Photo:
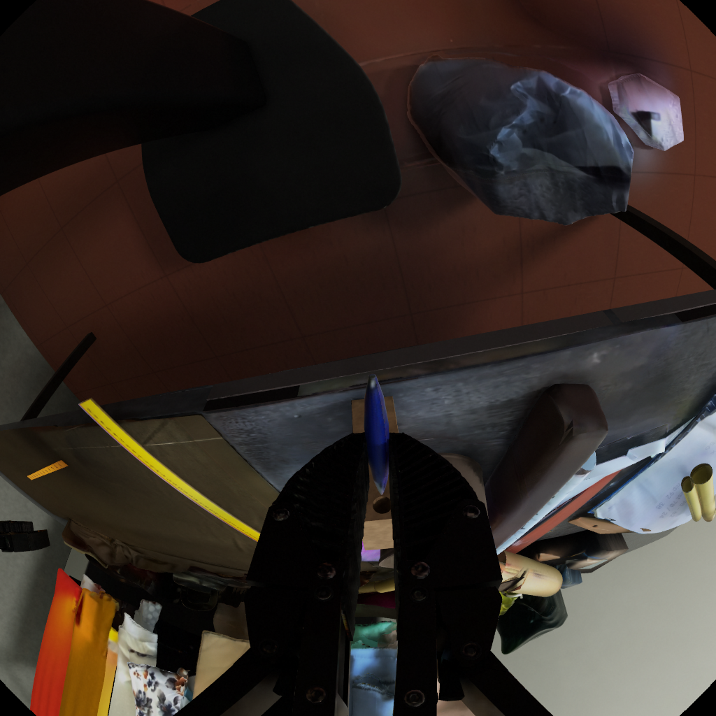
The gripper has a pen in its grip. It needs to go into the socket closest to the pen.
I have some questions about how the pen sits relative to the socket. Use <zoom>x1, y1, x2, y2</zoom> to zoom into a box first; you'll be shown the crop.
<zoom>330, 440, 430, 540</zoom>
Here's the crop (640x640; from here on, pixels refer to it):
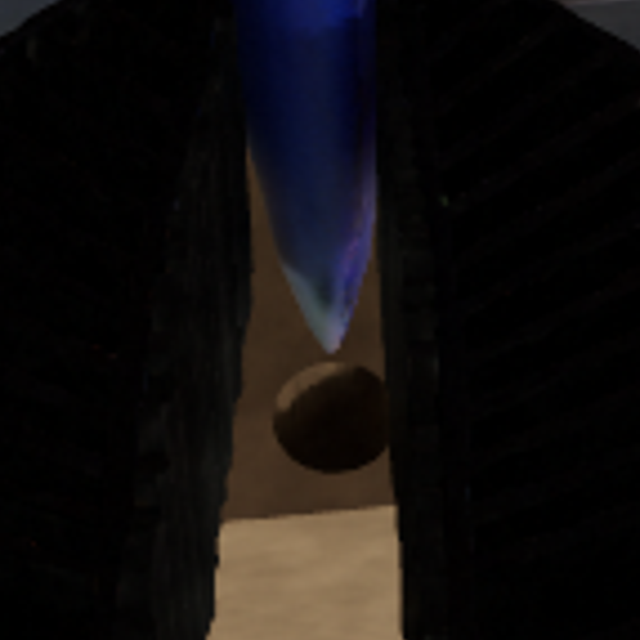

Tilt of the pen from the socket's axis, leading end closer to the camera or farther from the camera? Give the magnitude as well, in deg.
Farther, 1.1°

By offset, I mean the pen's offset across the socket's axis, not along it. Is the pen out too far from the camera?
Yes

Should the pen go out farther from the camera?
No
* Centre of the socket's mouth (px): x=335, y=417
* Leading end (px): x=330, y=345
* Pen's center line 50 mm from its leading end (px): x=306, y=4
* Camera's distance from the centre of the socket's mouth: 18.0 cm
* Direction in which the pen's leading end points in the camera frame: [0.09, 0.75, 0.66]
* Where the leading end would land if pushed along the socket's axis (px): x=333, y=378
